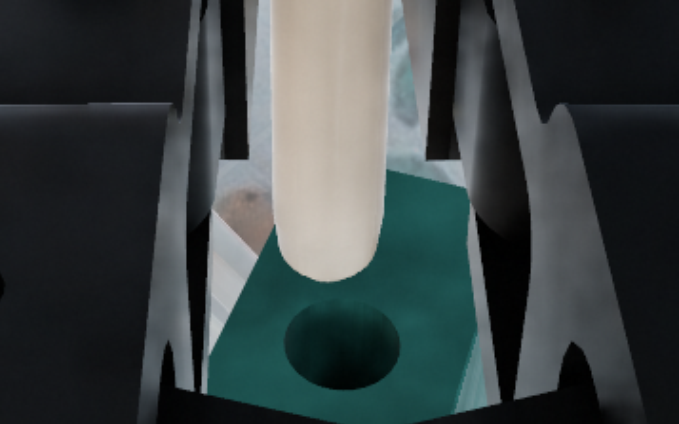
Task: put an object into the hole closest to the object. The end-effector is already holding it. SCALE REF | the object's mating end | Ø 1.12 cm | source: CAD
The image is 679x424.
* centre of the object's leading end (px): [327, 265]
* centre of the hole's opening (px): [342, 343]
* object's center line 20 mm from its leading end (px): [329, 115]
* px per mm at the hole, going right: 9.3
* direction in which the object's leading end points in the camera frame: [0.00, 0.84, 0.54]
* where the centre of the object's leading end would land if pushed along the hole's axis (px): [325, 331]
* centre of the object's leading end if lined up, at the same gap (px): [344, 276]
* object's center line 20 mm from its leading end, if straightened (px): [331, 116]
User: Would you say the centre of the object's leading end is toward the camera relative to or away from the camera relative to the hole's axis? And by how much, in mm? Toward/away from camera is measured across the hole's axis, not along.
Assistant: 1 mm away
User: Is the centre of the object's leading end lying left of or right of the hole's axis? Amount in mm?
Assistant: 2 mm left
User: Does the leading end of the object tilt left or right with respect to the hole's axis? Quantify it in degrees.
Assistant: 1 deg right
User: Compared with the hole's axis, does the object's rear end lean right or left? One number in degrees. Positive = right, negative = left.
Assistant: -1
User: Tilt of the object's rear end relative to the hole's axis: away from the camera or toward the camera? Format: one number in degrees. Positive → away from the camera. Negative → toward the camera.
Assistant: 0
